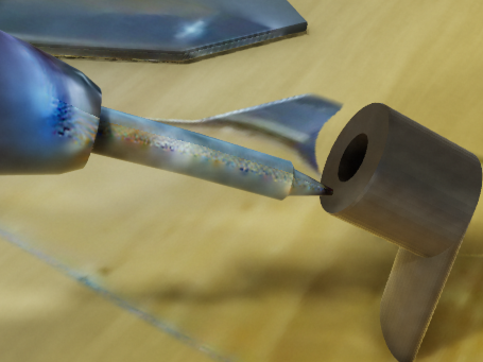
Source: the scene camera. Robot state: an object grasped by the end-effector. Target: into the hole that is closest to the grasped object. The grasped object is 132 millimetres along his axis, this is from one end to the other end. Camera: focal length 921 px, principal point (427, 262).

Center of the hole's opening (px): (352, 157)
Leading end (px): (333, 192)
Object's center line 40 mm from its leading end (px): (91, 137)
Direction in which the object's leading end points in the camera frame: [0.85, 0.17, 0.50]
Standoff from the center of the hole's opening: 2.4 mm
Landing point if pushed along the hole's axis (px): (345, 198)
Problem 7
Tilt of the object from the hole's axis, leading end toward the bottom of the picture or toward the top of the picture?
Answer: Up
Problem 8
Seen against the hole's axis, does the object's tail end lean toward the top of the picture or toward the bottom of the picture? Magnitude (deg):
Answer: Down, 12°
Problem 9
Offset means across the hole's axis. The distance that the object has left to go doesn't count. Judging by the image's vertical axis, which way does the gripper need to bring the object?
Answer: Up
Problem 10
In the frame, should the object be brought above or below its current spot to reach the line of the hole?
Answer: Above
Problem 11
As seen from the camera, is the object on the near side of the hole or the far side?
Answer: near
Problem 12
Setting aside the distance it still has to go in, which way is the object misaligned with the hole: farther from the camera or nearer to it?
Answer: Nearer
